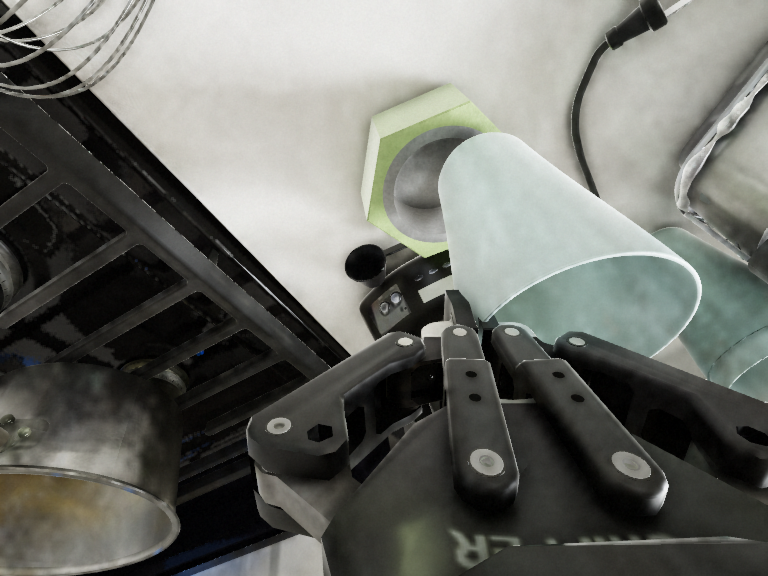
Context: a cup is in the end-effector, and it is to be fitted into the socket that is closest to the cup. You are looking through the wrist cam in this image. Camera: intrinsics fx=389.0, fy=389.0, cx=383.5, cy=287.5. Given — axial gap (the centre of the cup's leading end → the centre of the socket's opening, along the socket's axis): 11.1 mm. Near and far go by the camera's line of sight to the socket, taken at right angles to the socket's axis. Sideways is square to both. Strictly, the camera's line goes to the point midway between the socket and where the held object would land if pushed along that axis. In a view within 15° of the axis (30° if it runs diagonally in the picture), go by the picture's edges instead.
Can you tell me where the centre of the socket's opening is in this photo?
(444, 190)
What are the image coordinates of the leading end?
(483, 176)
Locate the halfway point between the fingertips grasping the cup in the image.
(460, 310)
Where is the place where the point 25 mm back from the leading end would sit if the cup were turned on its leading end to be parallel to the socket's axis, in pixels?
(497, 194)
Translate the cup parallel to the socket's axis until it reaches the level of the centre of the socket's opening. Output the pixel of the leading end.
(477, 168)
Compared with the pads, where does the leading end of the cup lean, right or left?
left
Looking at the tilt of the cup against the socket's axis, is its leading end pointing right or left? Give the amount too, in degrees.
4° right
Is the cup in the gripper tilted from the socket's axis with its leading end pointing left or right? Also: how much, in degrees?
4° right
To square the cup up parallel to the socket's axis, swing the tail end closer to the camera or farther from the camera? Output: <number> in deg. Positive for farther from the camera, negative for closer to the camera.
-3
